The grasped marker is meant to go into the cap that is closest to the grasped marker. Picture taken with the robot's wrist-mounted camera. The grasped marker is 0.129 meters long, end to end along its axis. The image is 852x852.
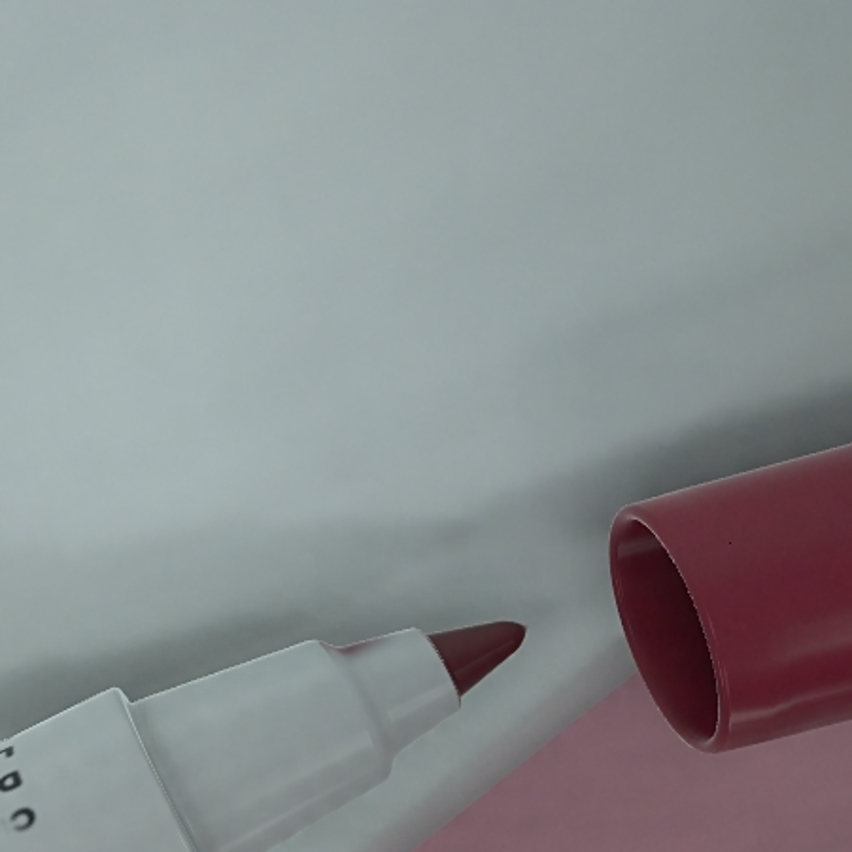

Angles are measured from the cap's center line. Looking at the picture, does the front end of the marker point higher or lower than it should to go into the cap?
higher
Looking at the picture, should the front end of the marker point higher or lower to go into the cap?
lower
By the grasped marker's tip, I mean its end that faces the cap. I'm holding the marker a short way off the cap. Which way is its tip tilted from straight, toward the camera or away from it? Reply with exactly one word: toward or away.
away
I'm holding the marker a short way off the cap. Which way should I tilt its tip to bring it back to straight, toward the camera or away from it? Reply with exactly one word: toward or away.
toward
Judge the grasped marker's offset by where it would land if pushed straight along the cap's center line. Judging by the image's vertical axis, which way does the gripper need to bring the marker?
Down
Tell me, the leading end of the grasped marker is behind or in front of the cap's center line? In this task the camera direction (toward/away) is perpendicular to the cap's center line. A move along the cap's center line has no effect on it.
behind
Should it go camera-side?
Yes.
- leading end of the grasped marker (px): (528, 625)
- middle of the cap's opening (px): (660, 630)
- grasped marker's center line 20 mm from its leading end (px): (239, 760)
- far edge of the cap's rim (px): (628, 637)
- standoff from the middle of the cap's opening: 6.1 mm
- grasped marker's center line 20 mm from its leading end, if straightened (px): (219, 710)
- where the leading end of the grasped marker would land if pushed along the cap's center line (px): (631, 597)
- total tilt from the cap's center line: 11°
